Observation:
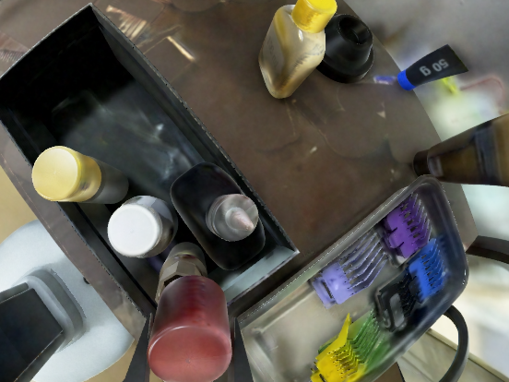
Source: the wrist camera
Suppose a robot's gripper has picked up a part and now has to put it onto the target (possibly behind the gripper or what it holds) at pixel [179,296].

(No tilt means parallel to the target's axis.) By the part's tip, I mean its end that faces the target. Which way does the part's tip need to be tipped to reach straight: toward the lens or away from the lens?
Away from the lens, by 14°.
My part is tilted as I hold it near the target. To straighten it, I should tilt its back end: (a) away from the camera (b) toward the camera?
b
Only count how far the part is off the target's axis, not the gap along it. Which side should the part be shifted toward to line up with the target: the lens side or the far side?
the far side
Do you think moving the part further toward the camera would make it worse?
Yes
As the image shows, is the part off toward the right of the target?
Yes
